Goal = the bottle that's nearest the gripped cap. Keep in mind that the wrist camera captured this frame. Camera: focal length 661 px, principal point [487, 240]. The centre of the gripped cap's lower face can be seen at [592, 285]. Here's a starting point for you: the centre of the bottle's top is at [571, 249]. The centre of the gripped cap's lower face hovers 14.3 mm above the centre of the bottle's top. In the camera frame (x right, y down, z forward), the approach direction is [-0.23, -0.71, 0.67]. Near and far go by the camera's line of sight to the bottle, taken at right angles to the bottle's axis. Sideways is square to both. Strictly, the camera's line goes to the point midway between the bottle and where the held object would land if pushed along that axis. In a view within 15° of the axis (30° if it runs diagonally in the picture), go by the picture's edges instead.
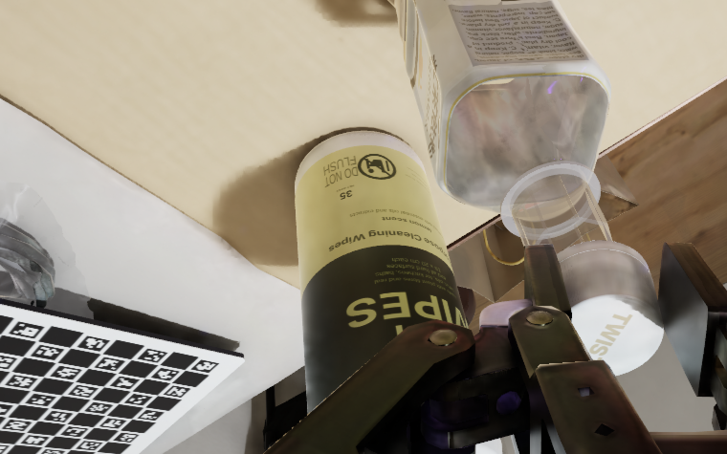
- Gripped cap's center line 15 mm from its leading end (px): [602, 321]
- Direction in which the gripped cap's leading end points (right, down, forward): [-0.04, -0.57, 0.82]
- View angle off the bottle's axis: 51°
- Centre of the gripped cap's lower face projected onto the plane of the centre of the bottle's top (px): [576, 249]
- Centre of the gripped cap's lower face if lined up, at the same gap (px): [587, 285]
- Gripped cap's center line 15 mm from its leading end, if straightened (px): [611, 328]
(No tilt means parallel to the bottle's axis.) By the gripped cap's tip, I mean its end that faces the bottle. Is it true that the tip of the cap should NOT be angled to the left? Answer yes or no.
no
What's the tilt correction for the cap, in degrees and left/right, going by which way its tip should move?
6° left
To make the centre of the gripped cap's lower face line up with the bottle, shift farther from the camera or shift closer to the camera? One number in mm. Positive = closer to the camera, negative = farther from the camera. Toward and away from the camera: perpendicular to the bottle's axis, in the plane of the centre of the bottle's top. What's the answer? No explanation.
+1.1
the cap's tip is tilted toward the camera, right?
no
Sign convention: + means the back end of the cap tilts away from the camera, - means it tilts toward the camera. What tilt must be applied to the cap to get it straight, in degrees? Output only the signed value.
+15
